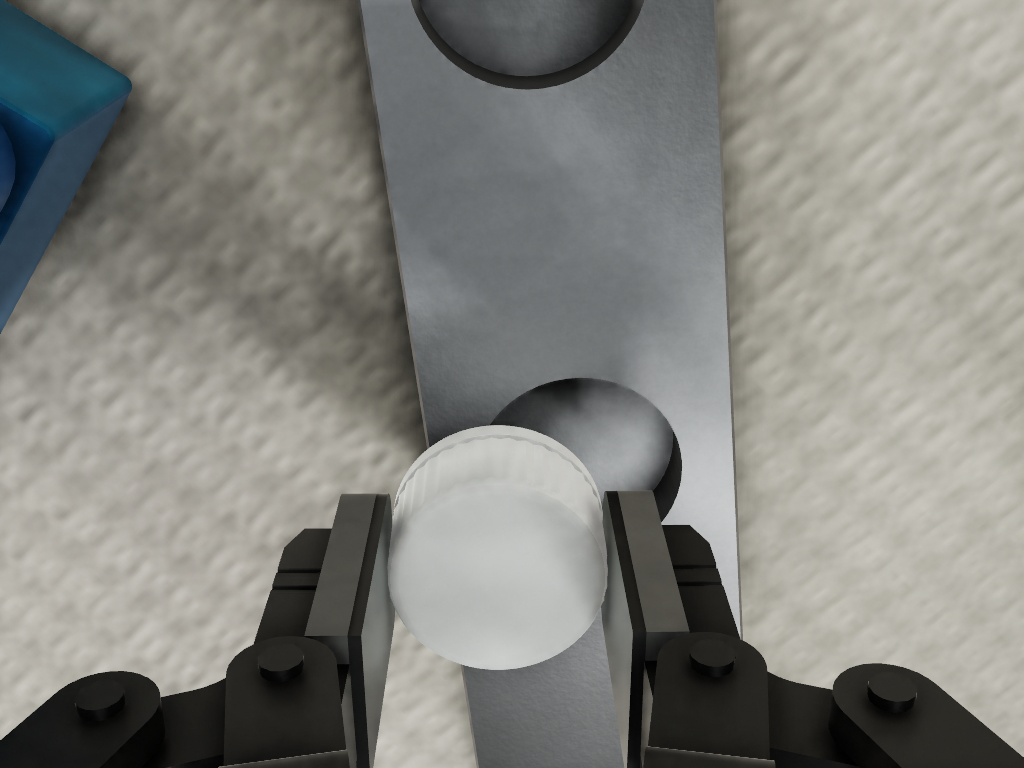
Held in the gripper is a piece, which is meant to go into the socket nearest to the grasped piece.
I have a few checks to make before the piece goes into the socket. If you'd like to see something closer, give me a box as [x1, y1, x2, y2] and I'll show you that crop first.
[140, 168, 740, 768]
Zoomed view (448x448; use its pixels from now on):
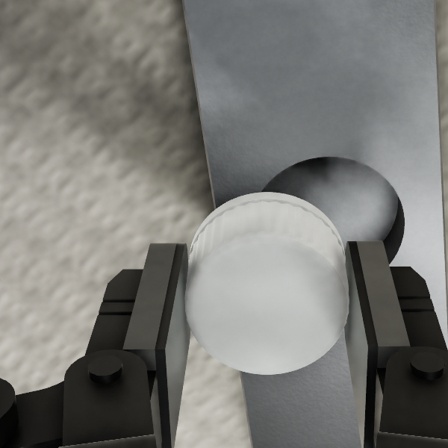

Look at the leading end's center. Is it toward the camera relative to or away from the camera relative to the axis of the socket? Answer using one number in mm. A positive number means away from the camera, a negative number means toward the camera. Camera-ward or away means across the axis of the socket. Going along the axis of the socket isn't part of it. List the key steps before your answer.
Leading end at (267, 262), socket at (327, 227)
Gap along the axis ≈ 8.7 mm
Pushed straight in, it lands at (267, 241)
Its miss has a component of 10.6 px away from the camera
Scale that way ≈ 4.13 px/mm
Offset = 10.6 / 4.13 = 2.6 mm
So: 2.6

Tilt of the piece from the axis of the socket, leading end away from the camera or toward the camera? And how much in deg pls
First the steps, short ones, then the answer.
If it were straight, the piece would be seen about 30° from end-on
It's seen about 29° from end-on
Its back end leans 30 - 29 = 1° toward the camera, so its leading end points away from the camera
So: 1 degree away

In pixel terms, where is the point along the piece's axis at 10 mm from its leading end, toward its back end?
(267, 287)

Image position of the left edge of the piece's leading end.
(189, 266)

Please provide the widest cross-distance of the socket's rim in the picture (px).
154

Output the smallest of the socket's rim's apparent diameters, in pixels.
136

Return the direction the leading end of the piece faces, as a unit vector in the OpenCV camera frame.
[-0.01, -0.38, 0.92]

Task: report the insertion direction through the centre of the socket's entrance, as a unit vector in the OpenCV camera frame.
[-0.01, -0.40, 0.92]

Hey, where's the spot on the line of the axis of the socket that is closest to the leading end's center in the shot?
(330, 247)

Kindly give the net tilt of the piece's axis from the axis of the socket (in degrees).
1
